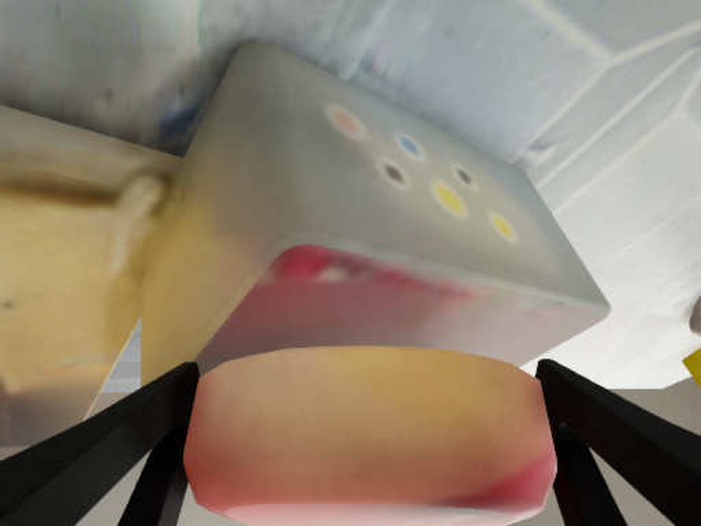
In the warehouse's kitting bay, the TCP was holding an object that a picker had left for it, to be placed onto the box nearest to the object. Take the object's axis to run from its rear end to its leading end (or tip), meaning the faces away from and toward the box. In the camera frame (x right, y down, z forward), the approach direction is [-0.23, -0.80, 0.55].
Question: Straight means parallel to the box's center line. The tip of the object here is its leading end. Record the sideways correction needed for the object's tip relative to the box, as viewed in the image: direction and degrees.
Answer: Left, 15°
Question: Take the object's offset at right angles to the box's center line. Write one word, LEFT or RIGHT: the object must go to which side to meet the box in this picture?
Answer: RIGHT
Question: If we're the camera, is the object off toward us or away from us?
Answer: away from us
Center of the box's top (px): (394, 365)
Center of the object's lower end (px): (367, 430)
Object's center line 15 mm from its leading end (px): (367, 479)
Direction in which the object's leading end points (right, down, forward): [0.02, -0.83, 0.55]
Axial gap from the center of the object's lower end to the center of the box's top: 17.2 mm
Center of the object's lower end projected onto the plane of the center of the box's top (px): (355, 380)
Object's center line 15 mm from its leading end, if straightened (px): (379, 478)
